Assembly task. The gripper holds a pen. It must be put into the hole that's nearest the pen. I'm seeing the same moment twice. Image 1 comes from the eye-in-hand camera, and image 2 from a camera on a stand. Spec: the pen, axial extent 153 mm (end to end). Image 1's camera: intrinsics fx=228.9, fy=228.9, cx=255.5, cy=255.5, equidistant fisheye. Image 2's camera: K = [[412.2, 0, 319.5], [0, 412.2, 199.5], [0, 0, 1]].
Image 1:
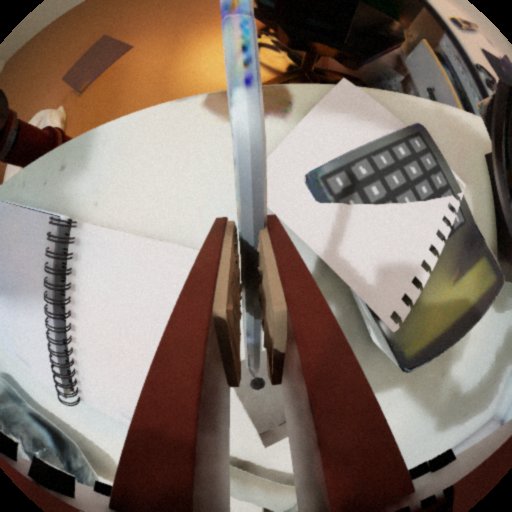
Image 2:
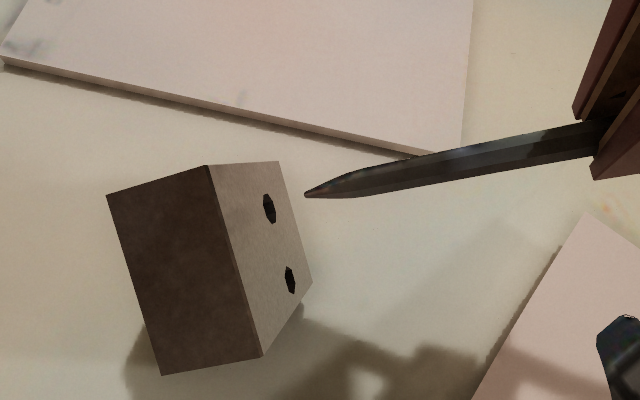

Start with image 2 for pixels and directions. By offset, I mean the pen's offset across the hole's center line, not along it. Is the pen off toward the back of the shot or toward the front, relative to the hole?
Toward the front
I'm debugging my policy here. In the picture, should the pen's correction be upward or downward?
Downward
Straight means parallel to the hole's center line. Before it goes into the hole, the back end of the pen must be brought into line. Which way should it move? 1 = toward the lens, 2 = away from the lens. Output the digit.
2
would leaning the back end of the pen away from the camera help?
yes
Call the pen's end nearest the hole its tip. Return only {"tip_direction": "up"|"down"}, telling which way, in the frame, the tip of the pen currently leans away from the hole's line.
{"tip_direction": "up"}
